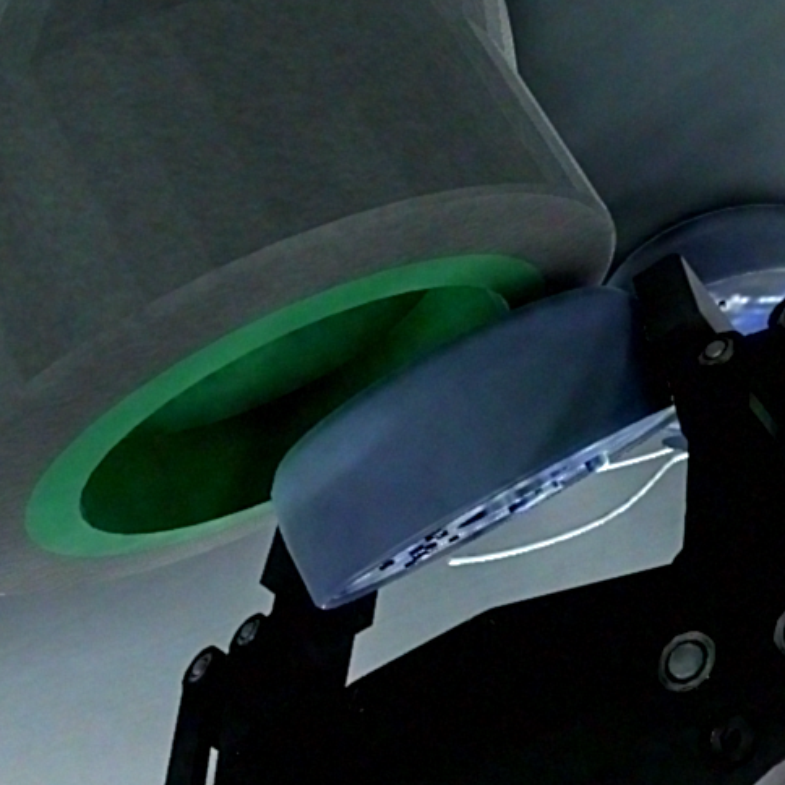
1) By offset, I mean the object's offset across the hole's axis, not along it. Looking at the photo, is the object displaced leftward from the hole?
No
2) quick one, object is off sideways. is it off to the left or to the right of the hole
to the right
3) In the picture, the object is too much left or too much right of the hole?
Too much right
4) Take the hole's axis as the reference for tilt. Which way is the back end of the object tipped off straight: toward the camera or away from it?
The back end is tipped away from the camera.
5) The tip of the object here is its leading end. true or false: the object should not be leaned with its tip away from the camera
false
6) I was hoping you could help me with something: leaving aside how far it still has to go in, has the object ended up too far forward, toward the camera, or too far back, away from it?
back
